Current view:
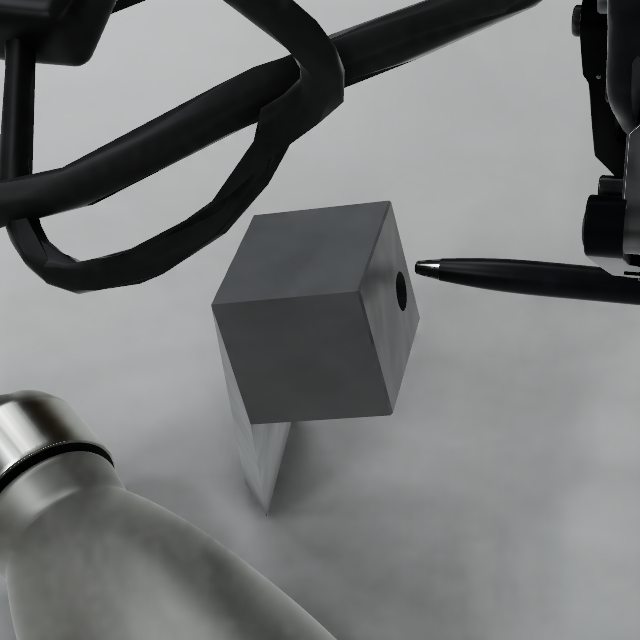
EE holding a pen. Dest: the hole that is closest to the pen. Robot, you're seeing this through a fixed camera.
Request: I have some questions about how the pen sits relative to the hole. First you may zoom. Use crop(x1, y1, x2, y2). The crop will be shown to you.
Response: crop(340, 150, 530, 340)
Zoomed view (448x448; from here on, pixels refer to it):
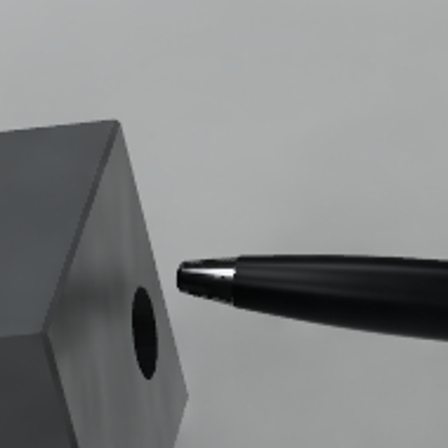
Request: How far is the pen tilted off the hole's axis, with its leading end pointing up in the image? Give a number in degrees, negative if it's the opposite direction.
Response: 11
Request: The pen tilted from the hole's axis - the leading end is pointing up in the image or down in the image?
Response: up
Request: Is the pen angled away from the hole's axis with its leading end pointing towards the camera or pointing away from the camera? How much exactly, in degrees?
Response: 0°
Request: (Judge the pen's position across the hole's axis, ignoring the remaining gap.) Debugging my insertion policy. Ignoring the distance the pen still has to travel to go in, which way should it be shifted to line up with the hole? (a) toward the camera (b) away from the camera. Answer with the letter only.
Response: a
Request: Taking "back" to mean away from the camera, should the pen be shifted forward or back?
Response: forward
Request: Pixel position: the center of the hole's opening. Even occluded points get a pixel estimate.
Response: (144, 332)
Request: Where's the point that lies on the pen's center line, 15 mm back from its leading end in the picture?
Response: (310, 288)
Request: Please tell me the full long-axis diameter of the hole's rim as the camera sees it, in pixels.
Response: 93
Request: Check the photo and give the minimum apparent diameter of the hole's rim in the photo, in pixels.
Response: 24
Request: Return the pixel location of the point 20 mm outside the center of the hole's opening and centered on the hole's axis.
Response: (321, 316)
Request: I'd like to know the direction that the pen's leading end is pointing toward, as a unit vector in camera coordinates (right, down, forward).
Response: [-0.95, -0.10, 0.29]
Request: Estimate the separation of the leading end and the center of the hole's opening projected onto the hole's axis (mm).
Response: 3.5
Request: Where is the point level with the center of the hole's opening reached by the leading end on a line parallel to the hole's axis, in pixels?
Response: (148, 279)
